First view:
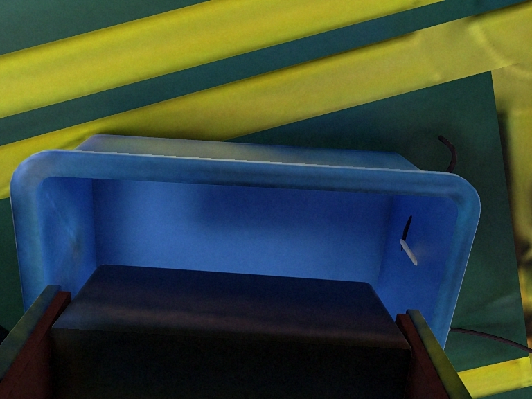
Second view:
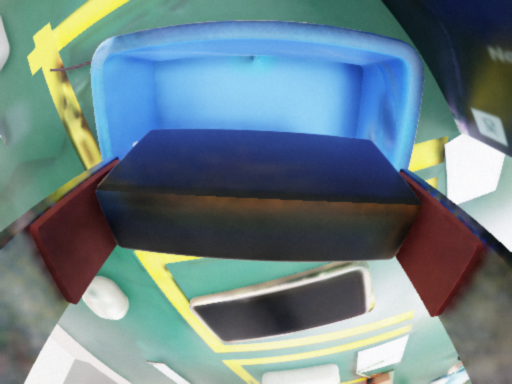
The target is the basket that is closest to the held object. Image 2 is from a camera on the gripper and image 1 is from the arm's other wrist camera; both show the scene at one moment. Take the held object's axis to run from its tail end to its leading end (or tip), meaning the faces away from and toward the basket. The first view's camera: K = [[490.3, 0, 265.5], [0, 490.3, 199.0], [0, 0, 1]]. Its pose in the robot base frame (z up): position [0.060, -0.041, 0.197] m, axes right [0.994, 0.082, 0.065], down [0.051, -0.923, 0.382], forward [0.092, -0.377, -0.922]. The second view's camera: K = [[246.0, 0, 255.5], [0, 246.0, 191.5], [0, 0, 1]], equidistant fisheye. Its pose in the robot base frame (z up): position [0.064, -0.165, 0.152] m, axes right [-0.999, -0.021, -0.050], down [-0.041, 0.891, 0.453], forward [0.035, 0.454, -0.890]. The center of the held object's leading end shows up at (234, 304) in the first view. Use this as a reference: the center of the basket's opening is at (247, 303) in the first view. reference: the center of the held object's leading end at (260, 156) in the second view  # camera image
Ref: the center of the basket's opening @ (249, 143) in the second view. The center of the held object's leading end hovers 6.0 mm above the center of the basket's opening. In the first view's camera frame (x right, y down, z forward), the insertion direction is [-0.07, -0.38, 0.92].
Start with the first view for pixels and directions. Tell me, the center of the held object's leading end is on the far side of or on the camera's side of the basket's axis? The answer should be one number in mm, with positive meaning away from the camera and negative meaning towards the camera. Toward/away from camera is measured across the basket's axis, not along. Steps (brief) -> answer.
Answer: The first view: leading end at (234, 304), basket at (247, 303)
The second view: leading end at (260, 156), basket at (249, 143)
Let g be the gap along the axis, d the offset away from the first view's camera, and s the offset to the right in the first view
s ≈ -4.2 mm
In the first view it looks 0.0 mm out along the axis: 0.57 g + 0.82 d + 0.02 s = 0.0
In the second view it looks 4.0 mm out along the axis: 0.28 g - 0.91 d + 0.32 s = 4.0
Solving: g = 6.0 mm, d = -4.0 mm
=> -4.0
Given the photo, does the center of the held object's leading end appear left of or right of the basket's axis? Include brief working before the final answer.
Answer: Leading end at (234, 304), basket at (247, 303)
Gap along the axis ≈ 6.0 mm
Pushed straight in, it lands at (234, 294)
Its miss has a component of 12.5 px left
Scale that way ≈ 2.93 px/mm
Offset = 12.5 / 2.93 = 4.3 mm
=> Left
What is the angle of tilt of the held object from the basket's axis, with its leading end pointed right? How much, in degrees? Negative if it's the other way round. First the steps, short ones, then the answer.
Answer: Leading end at (234, 304)
30 mm back along its center line: (233, 353)
If it were straight, that would be at (235, 368)
The difference has a component of 1.3 px left
At about 3.71 px/mm, that's 1.3 / 3.71 = 0.4 mm
Its tail end leans asin(0.4 / 30) = 1° that way, so its leading end points right
=> +1
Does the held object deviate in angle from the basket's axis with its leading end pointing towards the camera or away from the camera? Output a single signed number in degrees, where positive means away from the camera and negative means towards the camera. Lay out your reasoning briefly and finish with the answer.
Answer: If it were straight, the held object would be seen about 35° from end-on
It's seen about 26° from end-on
Its tail end leans 35 - 26 = 9° towards the camera, so its leading end points away from the camera
=> +9
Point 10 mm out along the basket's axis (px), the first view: (248, 321)
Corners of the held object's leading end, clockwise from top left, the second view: (149, 128), (372, 138), (358, 186), (158, 177)
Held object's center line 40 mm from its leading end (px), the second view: (258, 229)
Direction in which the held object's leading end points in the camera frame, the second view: [0.03, -0.58, 0.81]
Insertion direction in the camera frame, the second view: [0.05, -0.45, 0.89]
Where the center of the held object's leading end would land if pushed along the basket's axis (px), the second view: (260, 152)
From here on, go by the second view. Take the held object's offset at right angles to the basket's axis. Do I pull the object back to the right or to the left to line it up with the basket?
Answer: left
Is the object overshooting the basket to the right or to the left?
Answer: right
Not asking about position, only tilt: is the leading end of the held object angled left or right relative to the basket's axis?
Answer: Left
